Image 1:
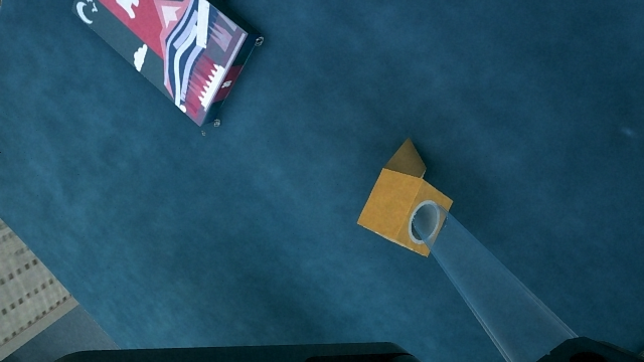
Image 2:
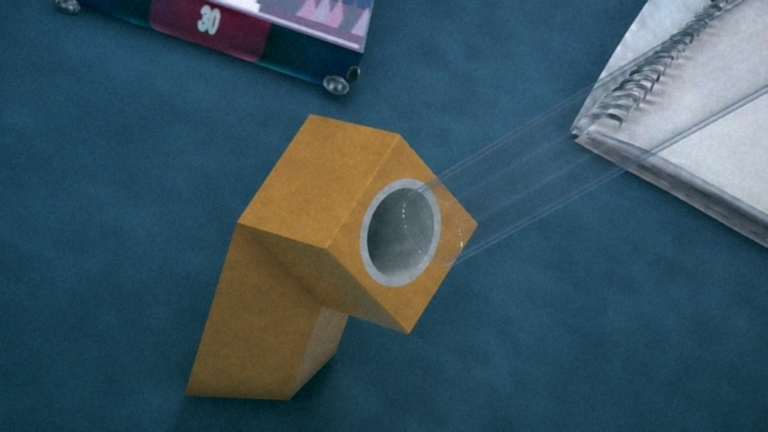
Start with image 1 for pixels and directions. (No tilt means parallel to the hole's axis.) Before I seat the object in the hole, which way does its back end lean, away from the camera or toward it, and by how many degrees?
Toward the camera, by 33 degrees.
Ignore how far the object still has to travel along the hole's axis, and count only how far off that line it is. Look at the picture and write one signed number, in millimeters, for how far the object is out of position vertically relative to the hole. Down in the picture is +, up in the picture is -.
-2.4 mm
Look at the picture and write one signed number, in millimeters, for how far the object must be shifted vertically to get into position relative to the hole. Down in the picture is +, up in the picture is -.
+2.4 mm
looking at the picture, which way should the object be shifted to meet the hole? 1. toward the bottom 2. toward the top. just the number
1
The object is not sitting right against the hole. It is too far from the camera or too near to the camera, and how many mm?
Too near to the camera, by 3.5 mm.
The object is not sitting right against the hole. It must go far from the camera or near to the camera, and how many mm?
Far from the camera, by 3.5 mm.
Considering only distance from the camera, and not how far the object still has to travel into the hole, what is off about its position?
It is too close to the camera
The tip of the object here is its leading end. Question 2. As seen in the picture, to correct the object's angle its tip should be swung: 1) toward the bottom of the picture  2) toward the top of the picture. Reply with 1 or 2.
1
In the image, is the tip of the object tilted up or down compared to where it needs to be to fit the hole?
up
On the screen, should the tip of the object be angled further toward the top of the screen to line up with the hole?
No
